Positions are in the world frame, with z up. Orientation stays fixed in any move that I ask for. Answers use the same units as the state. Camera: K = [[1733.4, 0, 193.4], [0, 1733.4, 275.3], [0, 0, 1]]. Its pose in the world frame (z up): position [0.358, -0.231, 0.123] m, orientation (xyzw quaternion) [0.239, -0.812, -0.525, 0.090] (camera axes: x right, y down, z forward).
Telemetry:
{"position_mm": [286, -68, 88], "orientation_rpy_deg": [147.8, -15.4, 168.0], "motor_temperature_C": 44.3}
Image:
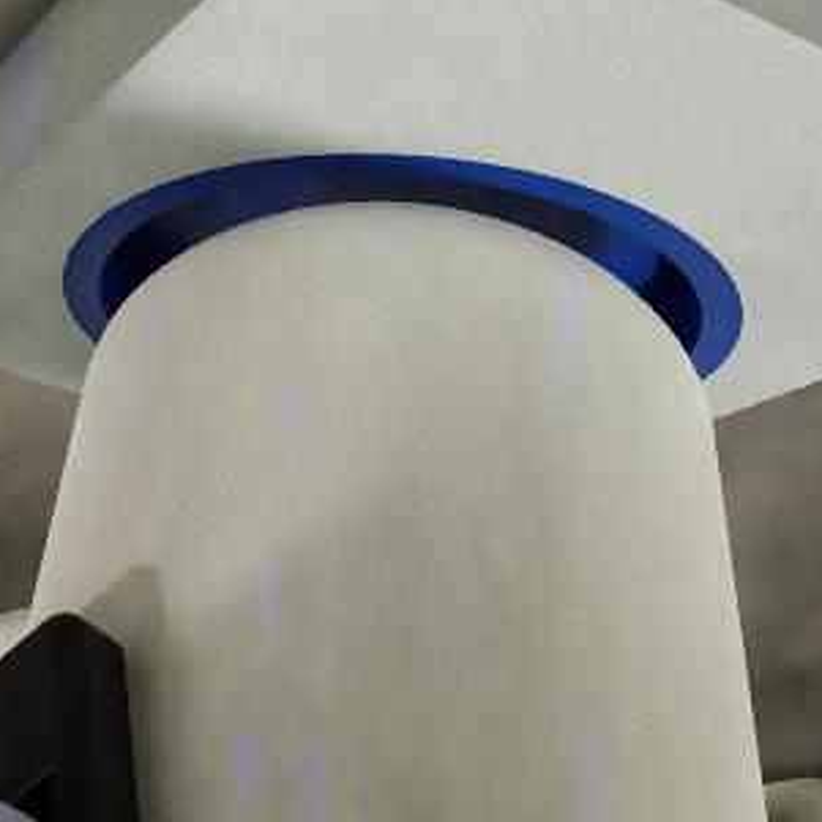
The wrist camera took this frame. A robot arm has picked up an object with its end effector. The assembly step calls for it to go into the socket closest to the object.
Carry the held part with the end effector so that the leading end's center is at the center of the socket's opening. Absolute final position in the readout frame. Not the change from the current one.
[284, -64, 70]
